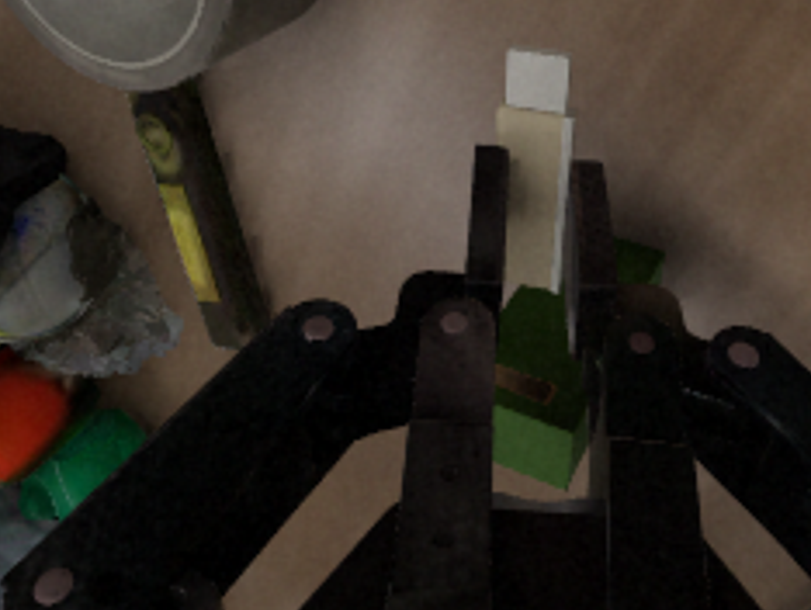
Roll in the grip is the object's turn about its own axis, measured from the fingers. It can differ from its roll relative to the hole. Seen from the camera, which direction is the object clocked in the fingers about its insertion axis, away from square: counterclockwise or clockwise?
clockwise

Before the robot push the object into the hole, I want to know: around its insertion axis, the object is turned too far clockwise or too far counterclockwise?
Too far counterclockwise

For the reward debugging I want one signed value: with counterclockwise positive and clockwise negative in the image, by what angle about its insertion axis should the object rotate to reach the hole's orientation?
-10.4°

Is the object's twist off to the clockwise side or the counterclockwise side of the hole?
counterclockwise
